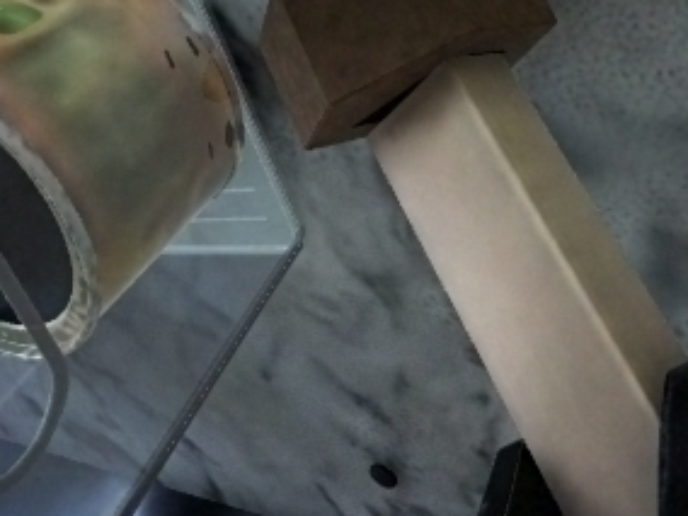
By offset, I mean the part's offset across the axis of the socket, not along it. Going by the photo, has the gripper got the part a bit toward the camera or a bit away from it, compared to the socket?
A bit toward the camera, 4 mm.

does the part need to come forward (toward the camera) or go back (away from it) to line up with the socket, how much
back, 4 mm

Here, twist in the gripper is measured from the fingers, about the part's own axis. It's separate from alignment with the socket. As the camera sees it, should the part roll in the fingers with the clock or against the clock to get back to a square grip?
with the clock

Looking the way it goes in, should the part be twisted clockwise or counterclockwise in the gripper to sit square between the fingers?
It should be twisted clockwise in the gripper.

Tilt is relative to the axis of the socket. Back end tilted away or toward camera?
toward

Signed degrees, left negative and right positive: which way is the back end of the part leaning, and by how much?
+3.6°

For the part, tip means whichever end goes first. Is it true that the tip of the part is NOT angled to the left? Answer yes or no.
no

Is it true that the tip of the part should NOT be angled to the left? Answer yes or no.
yes
